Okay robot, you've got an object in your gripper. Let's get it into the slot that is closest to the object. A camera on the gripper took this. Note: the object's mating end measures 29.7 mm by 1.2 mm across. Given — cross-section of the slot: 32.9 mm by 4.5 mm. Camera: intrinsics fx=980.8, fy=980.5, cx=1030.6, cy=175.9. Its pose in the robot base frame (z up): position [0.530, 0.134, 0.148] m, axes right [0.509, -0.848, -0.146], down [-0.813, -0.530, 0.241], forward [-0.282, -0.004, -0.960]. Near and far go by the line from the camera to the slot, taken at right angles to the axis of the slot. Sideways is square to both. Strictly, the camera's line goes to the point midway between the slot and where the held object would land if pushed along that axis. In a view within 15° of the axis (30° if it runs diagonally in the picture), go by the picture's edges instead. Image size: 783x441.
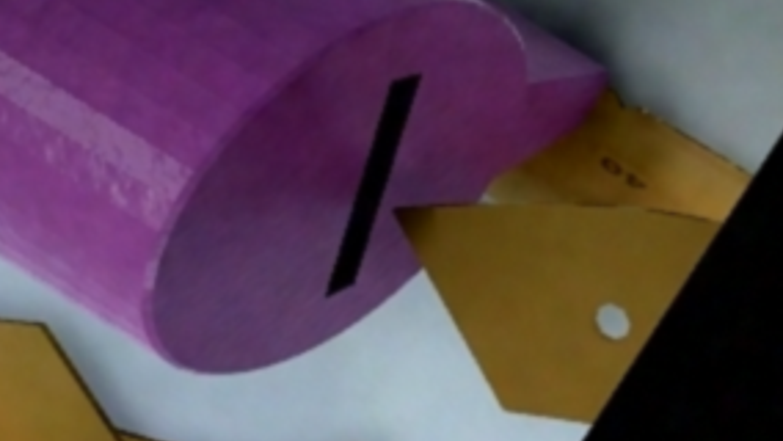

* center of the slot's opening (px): (371, 189)
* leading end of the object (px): (394, 207)
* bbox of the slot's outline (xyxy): [324, 72, 422, 299]
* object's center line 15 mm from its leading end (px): (497, 273)
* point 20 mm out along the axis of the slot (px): (512, 277)
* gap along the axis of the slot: 2 mm
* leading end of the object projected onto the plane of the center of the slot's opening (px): (383, 200)
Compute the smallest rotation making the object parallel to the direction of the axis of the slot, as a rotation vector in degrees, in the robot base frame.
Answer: [0, 0, 1]
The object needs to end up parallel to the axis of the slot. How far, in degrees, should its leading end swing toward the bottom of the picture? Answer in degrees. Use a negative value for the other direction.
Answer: +0.7
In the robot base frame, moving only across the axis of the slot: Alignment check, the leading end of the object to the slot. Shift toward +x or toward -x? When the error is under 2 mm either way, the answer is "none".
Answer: +x
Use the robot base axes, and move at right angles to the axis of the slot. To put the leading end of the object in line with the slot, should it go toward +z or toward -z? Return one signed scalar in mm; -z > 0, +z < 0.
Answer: -3
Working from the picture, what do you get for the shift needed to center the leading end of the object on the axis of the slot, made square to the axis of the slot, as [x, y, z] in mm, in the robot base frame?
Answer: [2.6, 0.0, 2.9]
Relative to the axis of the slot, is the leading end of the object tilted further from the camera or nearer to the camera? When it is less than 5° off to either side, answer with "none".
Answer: none
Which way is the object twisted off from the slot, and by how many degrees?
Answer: Clockwise, 8.2°
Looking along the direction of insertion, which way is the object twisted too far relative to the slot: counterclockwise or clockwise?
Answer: clockwise
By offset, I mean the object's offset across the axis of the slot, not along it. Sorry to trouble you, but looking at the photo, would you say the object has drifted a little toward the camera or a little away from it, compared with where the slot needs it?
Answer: away
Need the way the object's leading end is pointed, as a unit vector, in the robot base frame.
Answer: [0.02, 1.00, 0.00]
